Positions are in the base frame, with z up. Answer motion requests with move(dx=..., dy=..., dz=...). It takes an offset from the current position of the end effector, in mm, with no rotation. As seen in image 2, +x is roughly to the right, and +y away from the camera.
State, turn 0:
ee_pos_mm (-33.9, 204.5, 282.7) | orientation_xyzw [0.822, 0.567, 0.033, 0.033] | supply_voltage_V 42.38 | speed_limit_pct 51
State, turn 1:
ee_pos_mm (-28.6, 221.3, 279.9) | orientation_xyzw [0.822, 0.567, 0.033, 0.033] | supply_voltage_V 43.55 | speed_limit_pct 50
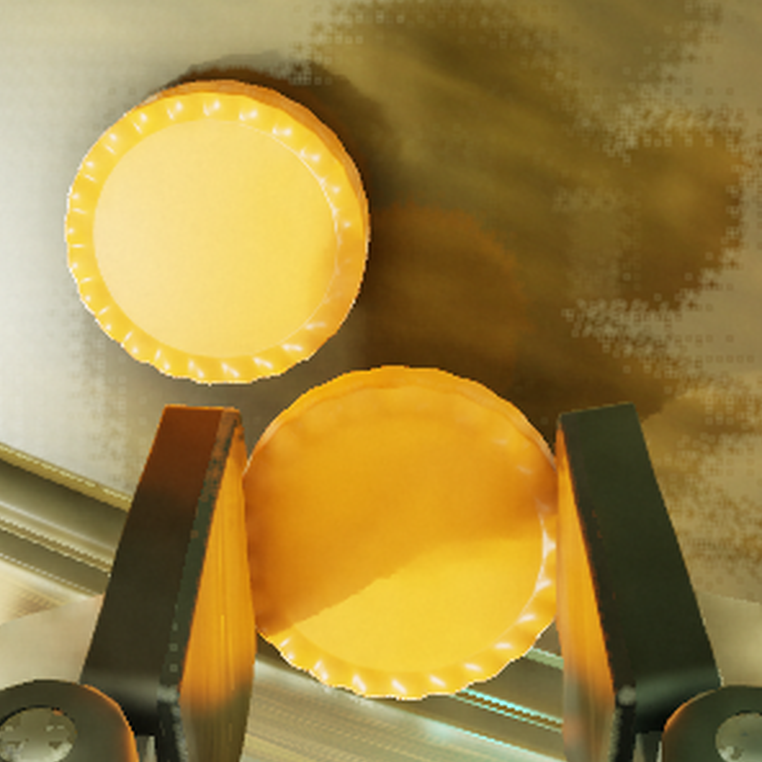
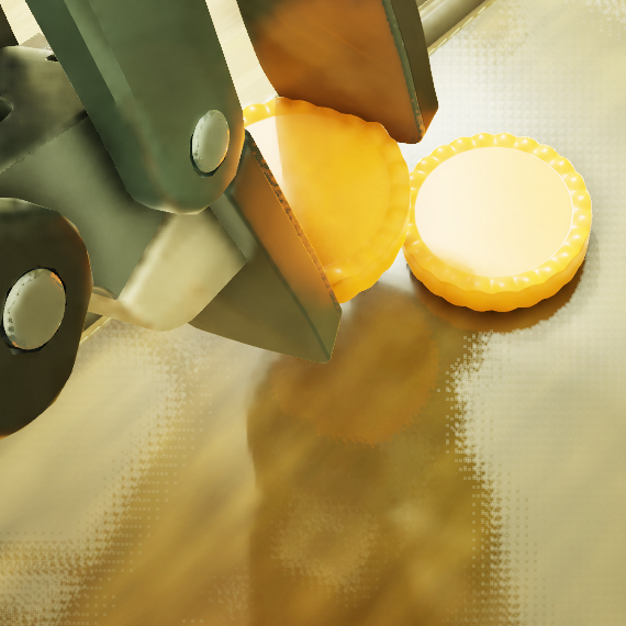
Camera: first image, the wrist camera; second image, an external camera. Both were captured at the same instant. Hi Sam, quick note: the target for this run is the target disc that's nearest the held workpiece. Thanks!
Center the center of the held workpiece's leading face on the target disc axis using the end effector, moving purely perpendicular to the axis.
move(dx=28.2, dy=10.4, dz=0.0)
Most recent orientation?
[0.822, 0.567, 0.033, 0.033]
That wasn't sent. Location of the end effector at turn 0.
(-33.9, 204.5, 282.7)
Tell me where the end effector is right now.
(-28.6, 221.3, 279.9)
